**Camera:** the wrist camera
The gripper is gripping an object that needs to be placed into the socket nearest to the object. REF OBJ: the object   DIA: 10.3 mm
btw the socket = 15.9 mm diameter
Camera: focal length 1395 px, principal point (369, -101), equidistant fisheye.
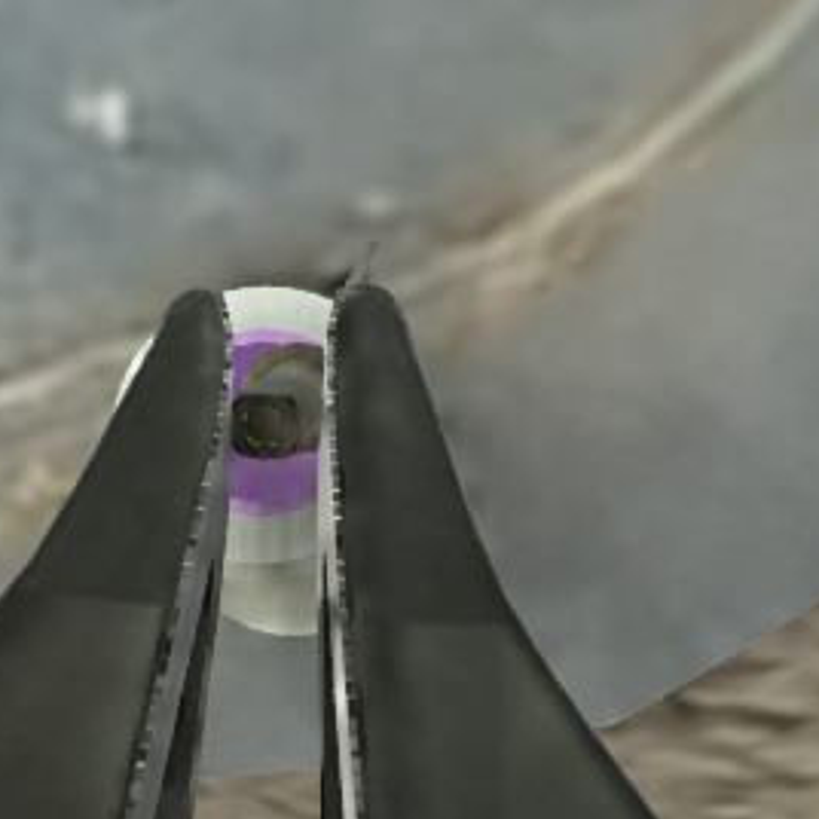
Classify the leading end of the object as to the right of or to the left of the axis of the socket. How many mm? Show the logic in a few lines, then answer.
Leading end at (299, 395), socket at (261, 420)
Gap along the axis ≈ 2.4 mm
Pushed straight in, it lands at (302, 404)
Its miss has a component of 43.3 px right
Scale that way ≈ 10.92 px/mm
Offset = 43.3 / 10.92 = 4.0 mm
=> right, 4.0 mm

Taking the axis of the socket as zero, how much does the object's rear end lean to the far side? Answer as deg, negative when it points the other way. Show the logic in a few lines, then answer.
Leading end at (299, 395)
20 mm back along its center line: (267, 424)
If it were straight, that would be at (278, 309)
The difference has a component of 98.0 px to the near side
At about 11.95 px/mm, that's 98.0 / 11.95 = 8.2 mm
Its rear end leans asin(8.2 / 20) = 24° that way, so its leading end points to the far side
=> -24
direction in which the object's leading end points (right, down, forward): [0.07, 0.24, 0.97]
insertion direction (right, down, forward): [0.04, 0.64, 0.76]
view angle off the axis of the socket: 20°
